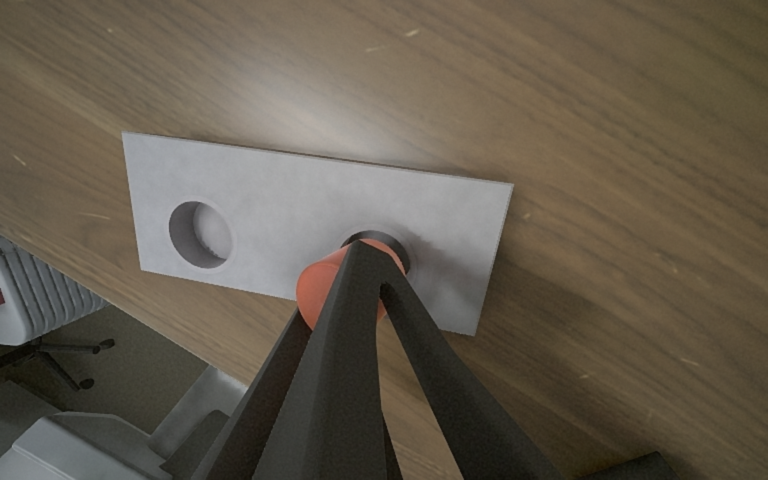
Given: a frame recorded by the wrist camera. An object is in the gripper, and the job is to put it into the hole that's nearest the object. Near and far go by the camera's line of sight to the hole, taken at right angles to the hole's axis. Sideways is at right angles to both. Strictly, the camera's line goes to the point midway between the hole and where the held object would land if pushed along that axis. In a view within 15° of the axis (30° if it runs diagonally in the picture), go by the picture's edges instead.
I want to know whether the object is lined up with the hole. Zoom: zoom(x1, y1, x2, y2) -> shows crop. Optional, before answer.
zoom(320, 200, 450, 330)
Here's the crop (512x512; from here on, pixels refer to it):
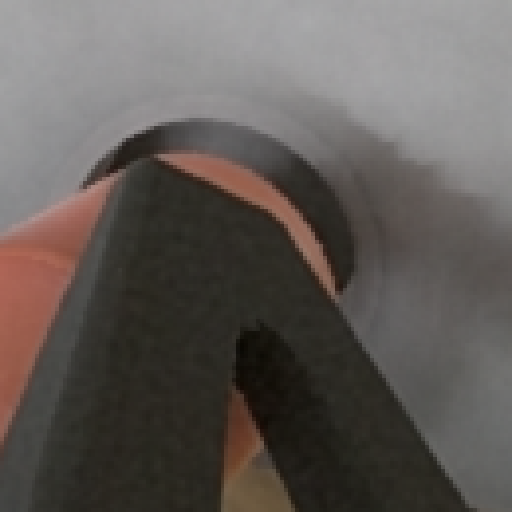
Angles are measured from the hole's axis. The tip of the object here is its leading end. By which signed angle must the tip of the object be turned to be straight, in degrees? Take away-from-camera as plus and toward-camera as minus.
+8.9°
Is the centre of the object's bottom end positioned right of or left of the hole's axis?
Right
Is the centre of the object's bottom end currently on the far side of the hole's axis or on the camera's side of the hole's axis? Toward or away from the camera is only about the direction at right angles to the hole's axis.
Camera's side
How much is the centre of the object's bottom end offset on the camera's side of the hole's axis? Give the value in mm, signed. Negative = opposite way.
1.6
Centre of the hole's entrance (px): (207, 263)
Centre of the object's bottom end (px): (202, 292)
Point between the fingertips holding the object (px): (106, 284)
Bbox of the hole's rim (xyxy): [64, 120, 354, 396]
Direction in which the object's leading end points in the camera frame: [0.44, -0.26, 0.86]
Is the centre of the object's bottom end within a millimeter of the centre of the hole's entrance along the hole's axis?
No
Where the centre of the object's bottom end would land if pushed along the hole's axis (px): (221, 254)
